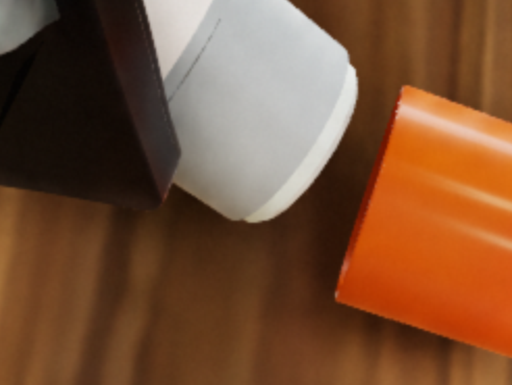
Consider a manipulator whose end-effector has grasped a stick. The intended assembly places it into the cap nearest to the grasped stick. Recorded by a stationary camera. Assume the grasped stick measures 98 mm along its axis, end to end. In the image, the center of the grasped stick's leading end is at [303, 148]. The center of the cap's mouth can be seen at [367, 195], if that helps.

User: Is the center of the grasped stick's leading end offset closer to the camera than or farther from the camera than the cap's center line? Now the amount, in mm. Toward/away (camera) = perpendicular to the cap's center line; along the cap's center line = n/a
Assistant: Can't tell exactly from this view: probably between 17 mm closer and 11 mm farther. A closer look or another angle would help.
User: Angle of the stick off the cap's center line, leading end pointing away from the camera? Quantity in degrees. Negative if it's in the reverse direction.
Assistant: 21.1
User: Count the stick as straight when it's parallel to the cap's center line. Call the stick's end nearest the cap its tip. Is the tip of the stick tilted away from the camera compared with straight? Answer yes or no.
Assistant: yes
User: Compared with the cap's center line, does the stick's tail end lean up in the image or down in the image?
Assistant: up
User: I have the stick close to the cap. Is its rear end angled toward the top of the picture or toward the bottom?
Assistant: Top
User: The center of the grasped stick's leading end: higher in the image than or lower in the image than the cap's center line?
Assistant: higher
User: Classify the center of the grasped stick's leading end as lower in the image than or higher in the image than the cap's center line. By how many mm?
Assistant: higher, 3 mm
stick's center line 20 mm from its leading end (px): [162, 45]
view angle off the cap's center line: 88.0 degrees
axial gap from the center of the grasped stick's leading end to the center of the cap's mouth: 9 mm
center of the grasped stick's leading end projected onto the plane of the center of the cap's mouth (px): [374, 173]
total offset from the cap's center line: 3 mm
